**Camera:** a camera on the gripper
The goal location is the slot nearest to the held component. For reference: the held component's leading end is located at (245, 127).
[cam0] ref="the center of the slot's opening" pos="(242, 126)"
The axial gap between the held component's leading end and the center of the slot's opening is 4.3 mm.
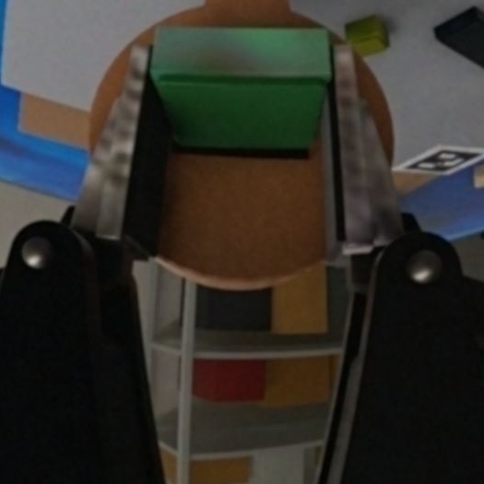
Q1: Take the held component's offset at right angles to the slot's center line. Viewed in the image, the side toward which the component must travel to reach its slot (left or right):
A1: Left
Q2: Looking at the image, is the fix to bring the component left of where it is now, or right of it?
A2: The fix is to bring it left.
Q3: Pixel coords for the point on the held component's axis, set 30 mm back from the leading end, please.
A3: (241, 59)
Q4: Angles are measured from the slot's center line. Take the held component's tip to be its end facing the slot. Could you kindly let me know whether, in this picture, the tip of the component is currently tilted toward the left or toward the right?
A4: The tip is tilted toward the right.
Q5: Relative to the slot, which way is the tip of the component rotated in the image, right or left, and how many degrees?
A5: Right, 4 degrees
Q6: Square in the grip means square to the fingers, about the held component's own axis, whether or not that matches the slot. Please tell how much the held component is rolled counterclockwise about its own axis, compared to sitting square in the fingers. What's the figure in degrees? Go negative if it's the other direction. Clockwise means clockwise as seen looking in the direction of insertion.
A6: 1
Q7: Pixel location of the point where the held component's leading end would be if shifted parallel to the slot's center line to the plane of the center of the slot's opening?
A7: (244, 134)
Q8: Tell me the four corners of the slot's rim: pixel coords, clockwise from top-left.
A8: (169, 92), (316, 100), (318, 159), (162, 151)
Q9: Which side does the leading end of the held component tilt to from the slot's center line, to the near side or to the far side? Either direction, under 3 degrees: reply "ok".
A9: ok
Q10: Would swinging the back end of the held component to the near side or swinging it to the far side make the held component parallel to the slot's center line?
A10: near side
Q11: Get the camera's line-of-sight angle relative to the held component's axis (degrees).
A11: 24 degrees
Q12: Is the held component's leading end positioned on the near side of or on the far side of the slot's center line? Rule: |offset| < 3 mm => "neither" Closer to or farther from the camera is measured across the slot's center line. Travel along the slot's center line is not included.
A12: neither
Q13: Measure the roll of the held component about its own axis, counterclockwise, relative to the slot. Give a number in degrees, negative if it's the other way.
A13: 1
